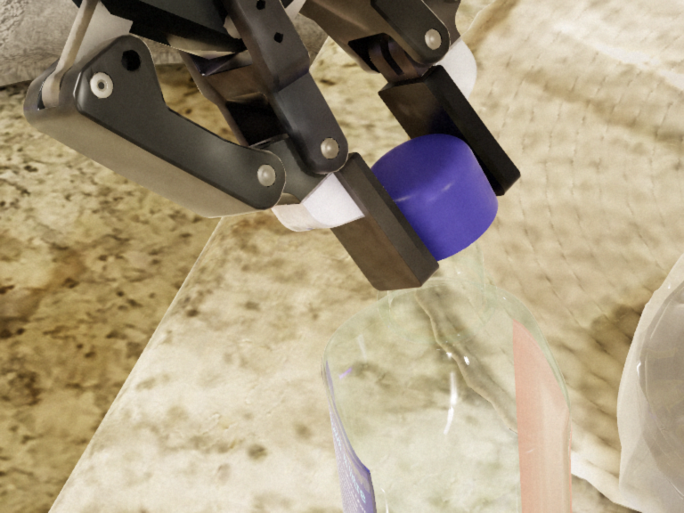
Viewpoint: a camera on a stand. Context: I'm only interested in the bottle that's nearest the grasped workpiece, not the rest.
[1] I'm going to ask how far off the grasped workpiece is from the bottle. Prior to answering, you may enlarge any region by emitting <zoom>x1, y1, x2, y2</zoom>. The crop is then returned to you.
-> <zoom>330, 140, 550, 360</zoom>
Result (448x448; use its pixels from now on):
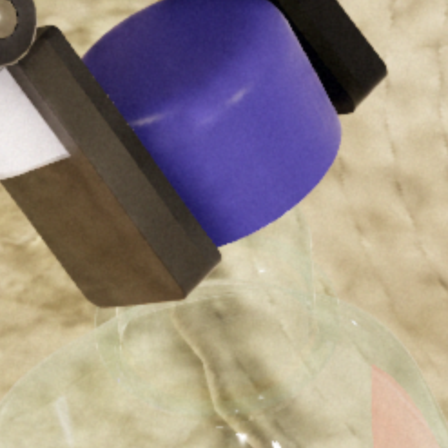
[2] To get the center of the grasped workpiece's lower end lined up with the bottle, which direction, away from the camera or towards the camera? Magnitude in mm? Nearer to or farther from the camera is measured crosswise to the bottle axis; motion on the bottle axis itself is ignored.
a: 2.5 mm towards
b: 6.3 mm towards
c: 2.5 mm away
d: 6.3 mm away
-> a
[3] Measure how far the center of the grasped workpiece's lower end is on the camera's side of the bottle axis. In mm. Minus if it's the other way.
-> -2.5
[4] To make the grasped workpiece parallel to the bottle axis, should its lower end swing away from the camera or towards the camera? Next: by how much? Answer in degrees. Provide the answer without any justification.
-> Away, 11.2°
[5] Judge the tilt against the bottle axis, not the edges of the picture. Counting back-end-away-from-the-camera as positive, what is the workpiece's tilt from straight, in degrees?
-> 11.2 degrees
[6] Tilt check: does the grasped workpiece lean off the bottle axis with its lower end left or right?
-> Right
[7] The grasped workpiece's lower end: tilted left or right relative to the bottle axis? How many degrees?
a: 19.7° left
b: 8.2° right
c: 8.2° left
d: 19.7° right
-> d
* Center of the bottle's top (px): (210, 243)
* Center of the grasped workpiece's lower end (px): (227, 174)
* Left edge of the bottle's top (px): (109, 252)
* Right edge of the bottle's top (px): (312, 235)
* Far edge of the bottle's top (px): (205, 172)
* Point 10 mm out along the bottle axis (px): (205, 187)
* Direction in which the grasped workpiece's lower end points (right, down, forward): [0.42, 0.75, 0.51]
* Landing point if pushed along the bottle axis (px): (231, 227)
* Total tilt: 22.6°
